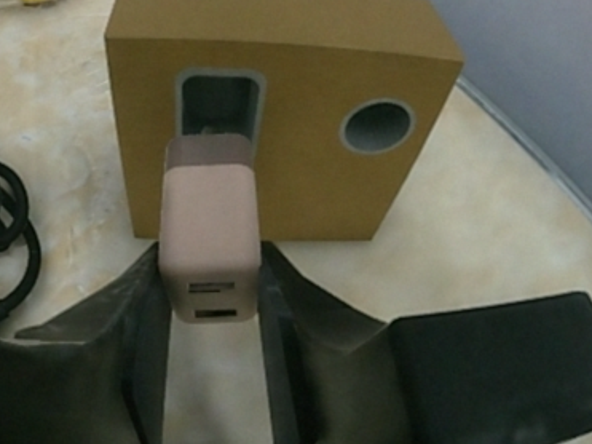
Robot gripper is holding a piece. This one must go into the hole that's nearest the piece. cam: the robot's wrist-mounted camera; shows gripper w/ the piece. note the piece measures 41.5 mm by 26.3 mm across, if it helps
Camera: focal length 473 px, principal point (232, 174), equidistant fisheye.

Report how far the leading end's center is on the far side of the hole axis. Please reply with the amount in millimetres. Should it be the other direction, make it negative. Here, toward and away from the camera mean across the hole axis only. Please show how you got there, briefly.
Leading end at (211, 139), hole at (218, 120)
Gap along the axis ≈ 8.2 mm
Pushed straight in, it lands at (211, 123)
Its miss has a component of 2.1 px further from the camera
Scale that way ≈ 1.95 px/mm
Offset = 2.1 / 1.95 = 1.1 mm
Answer: 1.1
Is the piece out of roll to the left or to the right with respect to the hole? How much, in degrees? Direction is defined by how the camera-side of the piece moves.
left, 6°
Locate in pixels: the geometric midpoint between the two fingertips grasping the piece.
(212, 235)
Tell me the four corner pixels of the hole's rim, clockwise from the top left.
(181, 74), (261, 77), (249, 159), (181, 157)
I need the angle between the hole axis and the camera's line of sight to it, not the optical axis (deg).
44°
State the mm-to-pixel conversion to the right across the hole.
2.7
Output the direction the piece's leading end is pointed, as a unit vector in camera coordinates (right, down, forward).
[-0.04, -0.78, 0.63]
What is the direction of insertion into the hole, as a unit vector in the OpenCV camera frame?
[-0.03, -0.77, 0.63]
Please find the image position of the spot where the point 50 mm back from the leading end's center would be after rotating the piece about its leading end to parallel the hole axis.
(211, 263)
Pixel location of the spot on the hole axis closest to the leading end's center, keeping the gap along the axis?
(218, 137)
